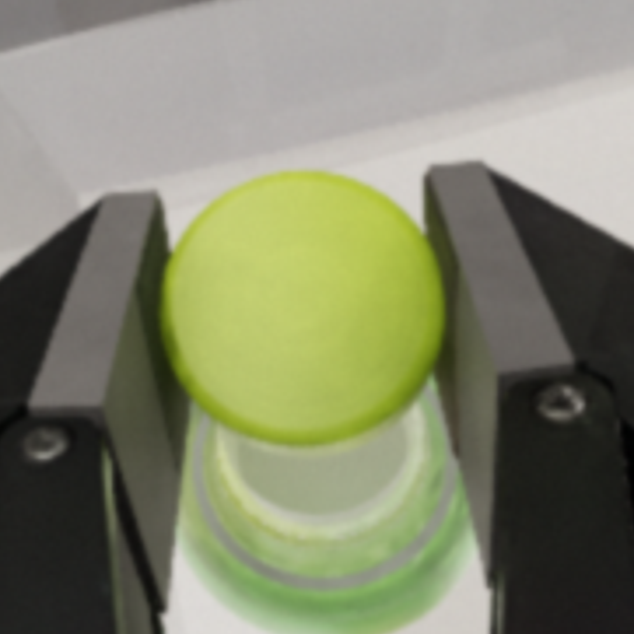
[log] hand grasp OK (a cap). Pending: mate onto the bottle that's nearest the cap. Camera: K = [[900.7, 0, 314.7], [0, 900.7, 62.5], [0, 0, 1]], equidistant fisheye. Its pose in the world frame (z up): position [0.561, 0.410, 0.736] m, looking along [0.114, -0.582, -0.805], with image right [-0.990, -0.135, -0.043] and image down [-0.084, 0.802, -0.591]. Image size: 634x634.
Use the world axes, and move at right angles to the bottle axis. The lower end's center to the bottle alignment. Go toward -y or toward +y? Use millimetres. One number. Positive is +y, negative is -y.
6
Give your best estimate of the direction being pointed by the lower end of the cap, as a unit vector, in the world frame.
[0.02, -0.13, -0.99]
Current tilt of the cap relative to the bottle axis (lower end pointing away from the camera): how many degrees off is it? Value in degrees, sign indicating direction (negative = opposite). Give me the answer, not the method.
8
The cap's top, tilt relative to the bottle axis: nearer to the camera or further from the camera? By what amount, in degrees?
nearer, 8°
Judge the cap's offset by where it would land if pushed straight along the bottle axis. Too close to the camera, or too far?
Too far.
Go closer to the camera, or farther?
Closer.
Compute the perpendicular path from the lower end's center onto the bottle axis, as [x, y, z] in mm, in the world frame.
[-1.3, 5.9, 0.0]
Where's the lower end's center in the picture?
[306, 325]
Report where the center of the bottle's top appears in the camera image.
[318, 420]
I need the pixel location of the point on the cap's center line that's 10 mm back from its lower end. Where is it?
[301, 305]
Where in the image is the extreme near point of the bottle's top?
[333, 514]
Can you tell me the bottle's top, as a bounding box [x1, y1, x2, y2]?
[222, 329, 414, 515]
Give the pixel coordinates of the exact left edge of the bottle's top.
[220, 434]
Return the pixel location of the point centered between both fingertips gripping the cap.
[303, 283]
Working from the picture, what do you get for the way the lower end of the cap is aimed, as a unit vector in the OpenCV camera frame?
[0.04, 0.48, 0.88]
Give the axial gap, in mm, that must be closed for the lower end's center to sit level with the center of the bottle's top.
Unclear from nearly end-on: probably 10 to 23 mm. A side view would settle it.
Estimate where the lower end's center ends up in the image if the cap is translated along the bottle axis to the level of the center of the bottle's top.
[314, 377]
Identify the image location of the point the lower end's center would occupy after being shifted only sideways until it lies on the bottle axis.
[310, 375]
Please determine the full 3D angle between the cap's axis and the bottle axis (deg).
8°
